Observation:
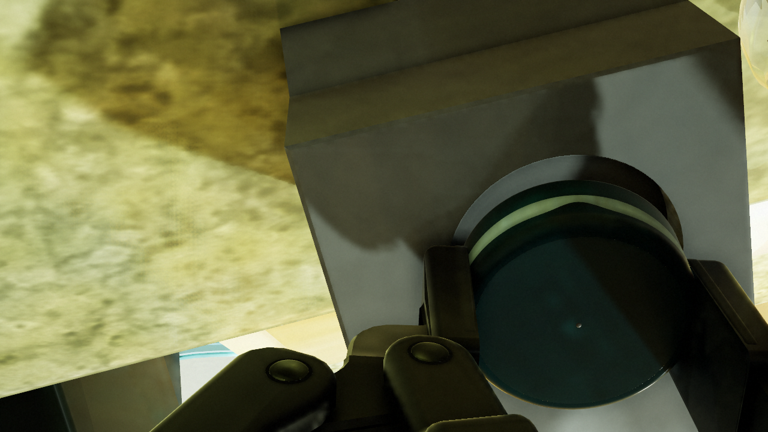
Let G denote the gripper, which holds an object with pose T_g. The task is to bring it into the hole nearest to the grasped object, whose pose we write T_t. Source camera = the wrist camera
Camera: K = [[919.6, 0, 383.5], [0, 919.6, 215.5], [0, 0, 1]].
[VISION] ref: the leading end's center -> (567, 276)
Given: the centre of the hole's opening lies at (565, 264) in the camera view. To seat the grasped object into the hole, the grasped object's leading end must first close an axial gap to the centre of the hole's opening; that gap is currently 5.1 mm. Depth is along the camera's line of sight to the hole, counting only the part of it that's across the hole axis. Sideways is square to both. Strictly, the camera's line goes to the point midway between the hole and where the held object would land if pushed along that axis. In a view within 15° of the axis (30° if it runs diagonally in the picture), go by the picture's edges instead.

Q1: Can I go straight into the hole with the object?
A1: Not yet. Swing the object's back end 7 degrees to the right, pivoting on its leading end. Then push it straight in.
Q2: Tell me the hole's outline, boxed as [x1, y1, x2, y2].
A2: [446, 155, 682, 360]
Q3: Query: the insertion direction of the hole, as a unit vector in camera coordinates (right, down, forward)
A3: [-0.05, -0.46, 0.89]
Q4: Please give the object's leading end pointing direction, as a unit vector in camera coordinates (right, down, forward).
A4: [0.05, -0.51, 0.86]
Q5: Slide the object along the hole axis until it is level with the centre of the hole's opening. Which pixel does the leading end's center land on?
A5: (561, 262)
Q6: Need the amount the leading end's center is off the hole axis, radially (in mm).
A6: 0.8 mm
